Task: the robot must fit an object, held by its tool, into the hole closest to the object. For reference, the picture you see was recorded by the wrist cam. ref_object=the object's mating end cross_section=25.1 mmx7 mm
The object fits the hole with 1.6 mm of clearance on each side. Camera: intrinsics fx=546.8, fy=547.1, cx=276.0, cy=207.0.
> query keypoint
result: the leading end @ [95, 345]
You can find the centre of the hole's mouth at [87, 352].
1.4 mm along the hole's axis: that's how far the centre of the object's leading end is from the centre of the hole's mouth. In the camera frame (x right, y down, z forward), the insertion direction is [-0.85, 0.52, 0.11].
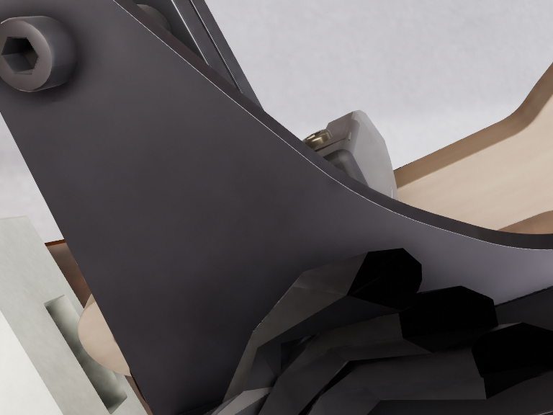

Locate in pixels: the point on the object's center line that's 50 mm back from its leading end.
[288, 265]
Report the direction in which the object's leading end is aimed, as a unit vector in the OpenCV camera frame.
[-0.88, 0.40, 0.27]
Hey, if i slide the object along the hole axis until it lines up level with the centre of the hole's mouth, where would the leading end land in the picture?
[90, 348]
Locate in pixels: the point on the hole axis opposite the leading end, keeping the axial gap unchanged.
[92, 348]
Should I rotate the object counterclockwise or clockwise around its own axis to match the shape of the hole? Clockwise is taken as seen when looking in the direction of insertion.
Clockwise
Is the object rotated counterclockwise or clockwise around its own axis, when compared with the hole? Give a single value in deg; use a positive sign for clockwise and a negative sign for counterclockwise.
-27
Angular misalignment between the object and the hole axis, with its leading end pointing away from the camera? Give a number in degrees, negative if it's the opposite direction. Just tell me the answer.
9
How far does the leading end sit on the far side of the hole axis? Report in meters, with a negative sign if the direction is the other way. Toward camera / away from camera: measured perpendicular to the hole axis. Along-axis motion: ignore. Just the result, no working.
0.0017
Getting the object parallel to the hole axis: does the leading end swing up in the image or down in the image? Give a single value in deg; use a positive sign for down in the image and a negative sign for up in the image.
7
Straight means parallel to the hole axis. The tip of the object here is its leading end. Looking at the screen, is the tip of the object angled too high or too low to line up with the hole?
Too high
